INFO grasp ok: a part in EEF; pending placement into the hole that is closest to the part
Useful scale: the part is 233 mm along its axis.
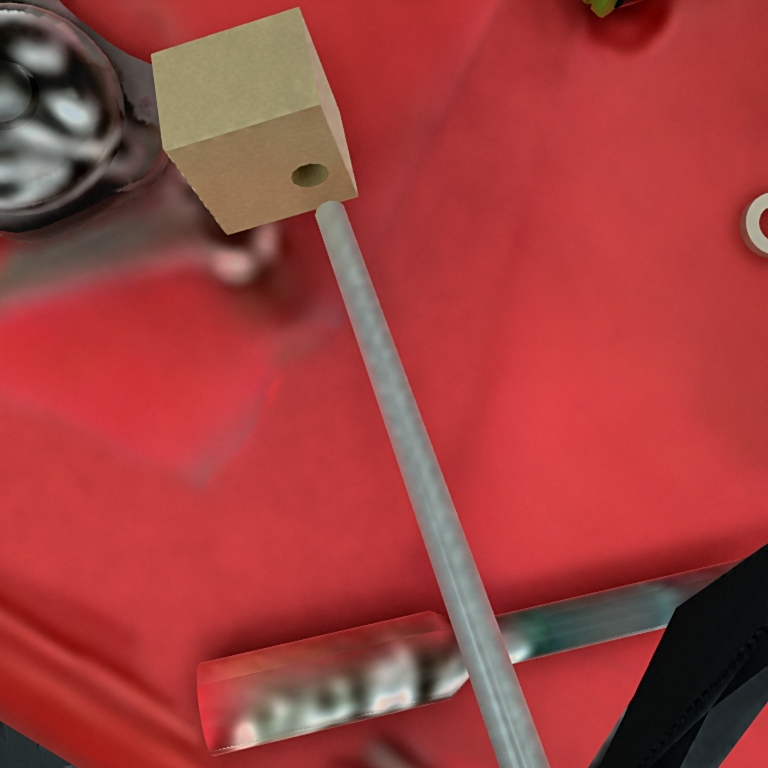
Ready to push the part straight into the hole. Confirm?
Not yet. Swing the part's rear end 5 degrees left and 14 degrees away from the camera, pivoting on its leading end. Move the part 2.7 mm left and 0.8 mm towards the camera. Then push it straight in.
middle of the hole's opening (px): x=310, y=175
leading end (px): x=329, y=210
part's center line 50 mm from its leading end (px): x=387, y=379
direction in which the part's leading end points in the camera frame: [-0.26, -0.77, 0.58]
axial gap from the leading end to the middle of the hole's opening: 9.7 mm
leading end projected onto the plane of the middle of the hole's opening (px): x=322, y=175
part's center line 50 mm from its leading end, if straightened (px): x=372, y=413
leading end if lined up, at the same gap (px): x=317, y=210
